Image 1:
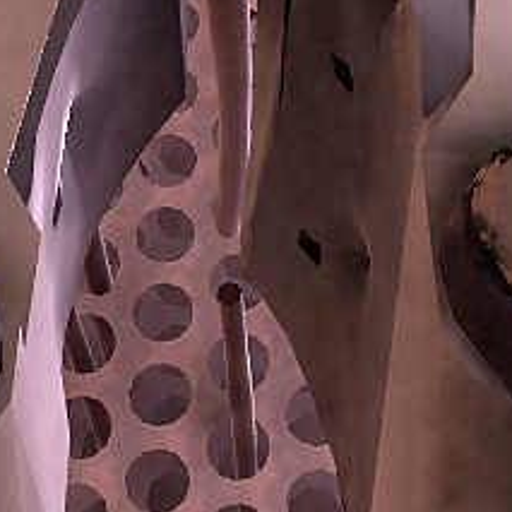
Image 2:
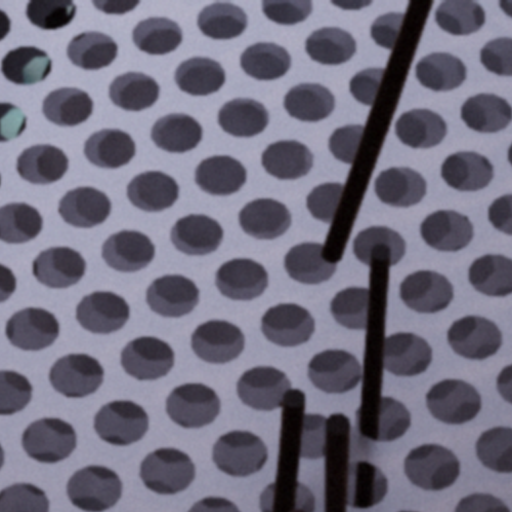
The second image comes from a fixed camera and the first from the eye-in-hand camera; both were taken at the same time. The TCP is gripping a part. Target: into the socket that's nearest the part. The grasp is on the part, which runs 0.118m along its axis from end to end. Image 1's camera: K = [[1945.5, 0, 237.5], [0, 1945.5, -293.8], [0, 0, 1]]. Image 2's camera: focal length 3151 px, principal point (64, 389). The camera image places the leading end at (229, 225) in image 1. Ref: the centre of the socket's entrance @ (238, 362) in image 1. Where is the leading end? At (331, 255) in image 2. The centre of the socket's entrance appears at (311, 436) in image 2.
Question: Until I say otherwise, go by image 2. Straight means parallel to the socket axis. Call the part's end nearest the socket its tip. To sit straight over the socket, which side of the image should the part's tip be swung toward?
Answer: Right
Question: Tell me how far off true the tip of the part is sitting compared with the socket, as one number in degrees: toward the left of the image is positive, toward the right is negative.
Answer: 11°
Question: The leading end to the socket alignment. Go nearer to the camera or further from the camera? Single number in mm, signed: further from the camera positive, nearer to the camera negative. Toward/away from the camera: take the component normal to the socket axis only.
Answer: -0.5
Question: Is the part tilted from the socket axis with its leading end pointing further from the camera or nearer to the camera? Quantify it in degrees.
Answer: 5° nearer
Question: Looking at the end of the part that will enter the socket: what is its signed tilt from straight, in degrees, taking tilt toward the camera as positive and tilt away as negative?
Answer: 5°
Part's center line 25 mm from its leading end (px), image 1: (224, 165)
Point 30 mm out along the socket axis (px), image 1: (232, 263)
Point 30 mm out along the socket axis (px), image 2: (317, 316)
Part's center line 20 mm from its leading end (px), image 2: (366, 156)
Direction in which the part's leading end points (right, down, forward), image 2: [-0.16, 0.60, 0.78]
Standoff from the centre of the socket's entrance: 43.6 mm
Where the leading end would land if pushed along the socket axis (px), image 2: (321, 433)
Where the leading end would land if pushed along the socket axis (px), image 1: (238, 374)
